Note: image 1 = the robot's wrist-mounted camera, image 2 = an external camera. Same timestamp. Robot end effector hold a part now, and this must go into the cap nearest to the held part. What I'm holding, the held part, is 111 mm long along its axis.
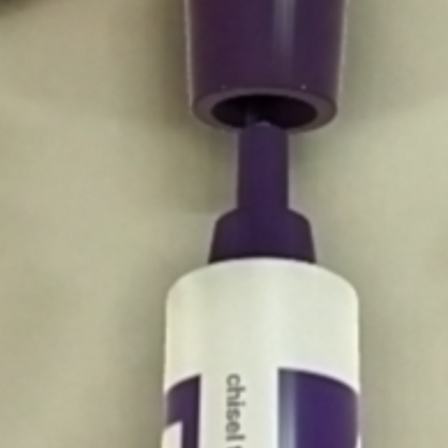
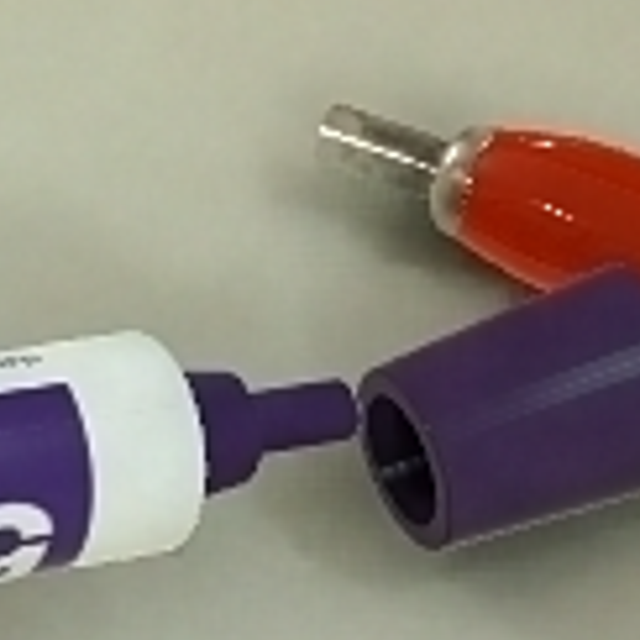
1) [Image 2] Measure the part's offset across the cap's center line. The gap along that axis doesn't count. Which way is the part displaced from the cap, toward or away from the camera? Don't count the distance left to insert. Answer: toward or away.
toward

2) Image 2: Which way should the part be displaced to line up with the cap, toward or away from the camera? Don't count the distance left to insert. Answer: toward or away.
away

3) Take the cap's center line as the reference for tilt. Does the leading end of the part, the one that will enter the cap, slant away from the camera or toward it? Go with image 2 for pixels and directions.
away

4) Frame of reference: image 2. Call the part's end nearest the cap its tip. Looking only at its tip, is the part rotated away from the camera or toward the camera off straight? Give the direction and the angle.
Away from the camera, 11°

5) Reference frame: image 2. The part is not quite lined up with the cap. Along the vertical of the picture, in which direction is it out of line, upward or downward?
Upward

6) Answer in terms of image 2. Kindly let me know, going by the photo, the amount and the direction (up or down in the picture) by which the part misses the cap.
Up, 5 mm

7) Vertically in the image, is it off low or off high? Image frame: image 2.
High

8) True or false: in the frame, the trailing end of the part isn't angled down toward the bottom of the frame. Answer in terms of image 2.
True
